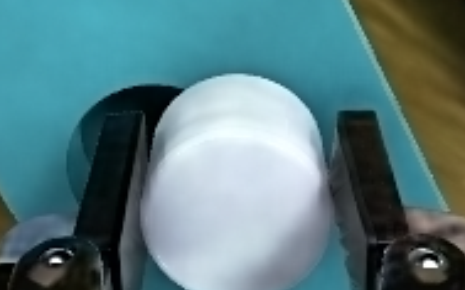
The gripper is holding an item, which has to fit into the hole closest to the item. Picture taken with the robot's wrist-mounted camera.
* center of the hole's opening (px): (155, 167)
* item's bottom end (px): (237, 153)
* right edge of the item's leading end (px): (321, 162)
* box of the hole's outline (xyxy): [66, 84, 244, 246]
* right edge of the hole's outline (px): (244, 176)
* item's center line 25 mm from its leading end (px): (236, 219)
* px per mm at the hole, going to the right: 4.9
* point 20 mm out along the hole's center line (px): (144, 220)
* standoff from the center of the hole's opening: 1 mm
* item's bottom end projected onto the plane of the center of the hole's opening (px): (237, 151)
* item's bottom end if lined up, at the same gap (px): (154, 170)
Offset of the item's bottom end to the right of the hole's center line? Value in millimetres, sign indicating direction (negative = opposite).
16
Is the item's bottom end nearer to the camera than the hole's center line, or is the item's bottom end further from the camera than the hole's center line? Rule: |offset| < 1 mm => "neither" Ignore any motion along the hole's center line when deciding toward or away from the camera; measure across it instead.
nearer
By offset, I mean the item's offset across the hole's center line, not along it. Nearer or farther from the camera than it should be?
nearer
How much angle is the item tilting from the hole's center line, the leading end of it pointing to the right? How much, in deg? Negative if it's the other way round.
0
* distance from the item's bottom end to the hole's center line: 17 mm
